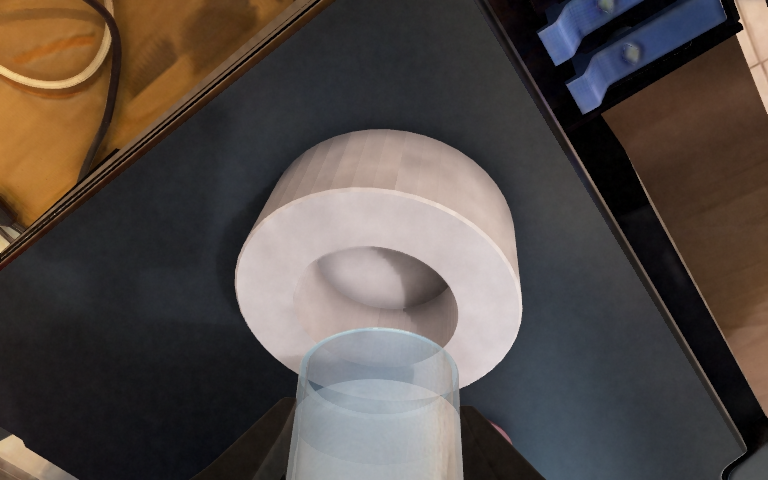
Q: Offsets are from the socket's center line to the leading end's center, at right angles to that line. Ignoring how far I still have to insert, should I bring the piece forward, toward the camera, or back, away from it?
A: I should bring it forward.

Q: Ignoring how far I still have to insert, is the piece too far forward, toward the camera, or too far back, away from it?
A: It's too far back.

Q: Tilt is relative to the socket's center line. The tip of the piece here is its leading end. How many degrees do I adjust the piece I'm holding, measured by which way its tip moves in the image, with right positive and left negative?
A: 6°

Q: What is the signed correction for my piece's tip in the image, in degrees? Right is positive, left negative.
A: 6°

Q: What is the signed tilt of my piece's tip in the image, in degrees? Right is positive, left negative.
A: -6°

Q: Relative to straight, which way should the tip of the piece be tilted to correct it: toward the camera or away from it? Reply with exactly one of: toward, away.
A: away

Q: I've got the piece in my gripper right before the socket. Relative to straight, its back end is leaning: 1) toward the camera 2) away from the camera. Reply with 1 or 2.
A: 2

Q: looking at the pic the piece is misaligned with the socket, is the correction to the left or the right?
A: to the left
